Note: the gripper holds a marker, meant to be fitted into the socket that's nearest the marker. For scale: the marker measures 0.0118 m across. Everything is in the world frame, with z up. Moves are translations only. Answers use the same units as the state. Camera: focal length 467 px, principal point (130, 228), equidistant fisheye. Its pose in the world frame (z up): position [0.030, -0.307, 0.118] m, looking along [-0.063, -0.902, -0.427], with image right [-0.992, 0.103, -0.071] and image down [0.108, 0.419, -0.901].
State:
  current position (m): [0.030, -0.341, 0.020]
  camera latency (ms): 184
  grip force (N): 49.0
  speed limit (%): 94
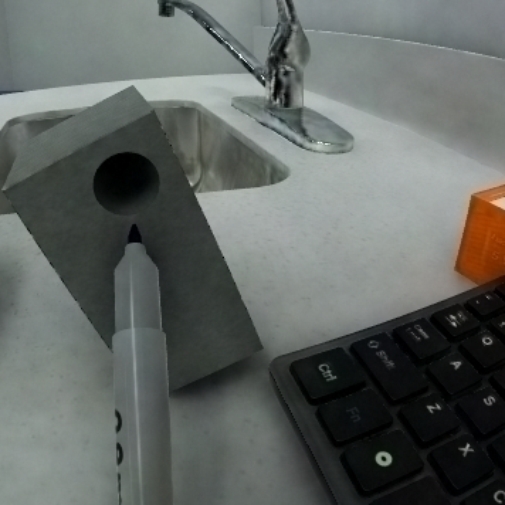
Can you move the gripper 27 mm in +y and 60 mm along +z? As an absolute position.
[0.030, -0.314, 0.080]

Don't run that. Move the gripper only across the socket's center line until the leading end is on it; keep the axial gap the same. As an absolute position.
[0.031, -0.341, 0.029]
